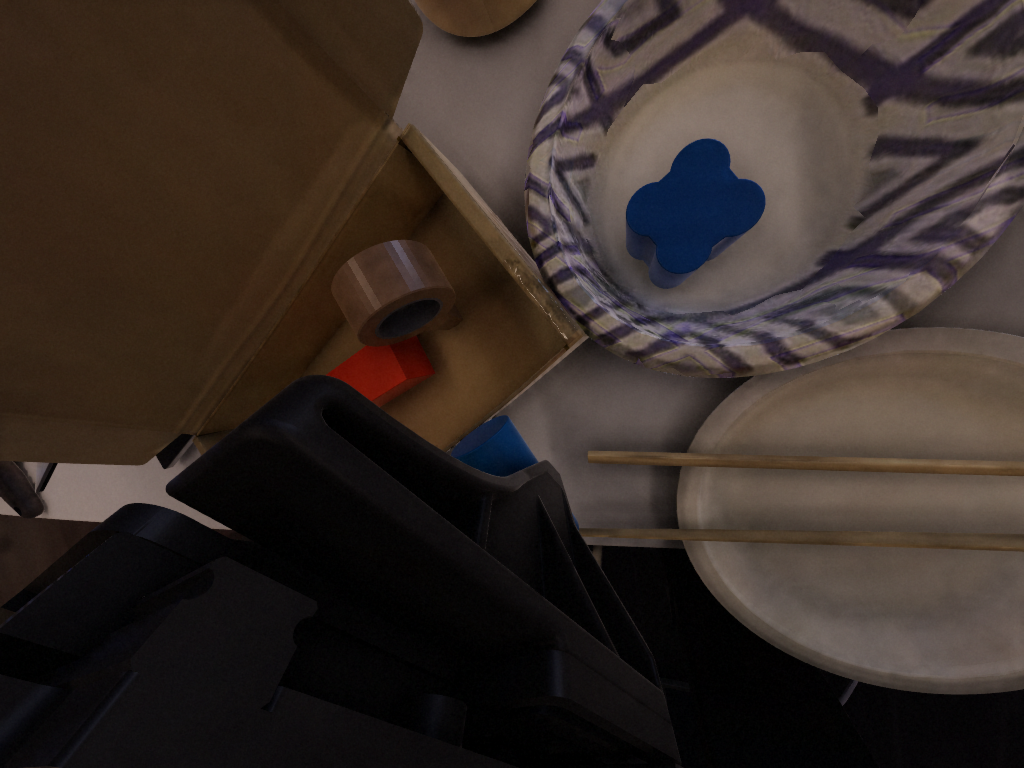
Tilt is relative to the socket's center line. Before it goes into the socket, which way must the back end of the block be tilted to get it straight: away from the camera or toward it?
The back end must be tilted 11° toward the camera.
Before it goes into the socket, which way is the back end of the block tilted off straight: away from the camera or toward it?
The back end is tilted 11° away from the camera.
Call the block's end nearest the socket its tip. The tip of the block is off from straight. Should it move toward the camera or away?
away
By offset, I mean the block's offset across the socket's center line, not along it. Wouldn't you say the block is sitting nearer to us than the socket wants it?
Yes
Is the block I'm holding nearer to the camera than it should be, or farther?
It's nearer than it should be.
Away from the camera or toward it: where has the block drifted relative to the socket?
Toward it
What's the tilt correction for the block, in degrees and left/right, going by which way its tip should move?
4° right
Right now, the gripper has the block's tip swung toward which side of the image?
Left
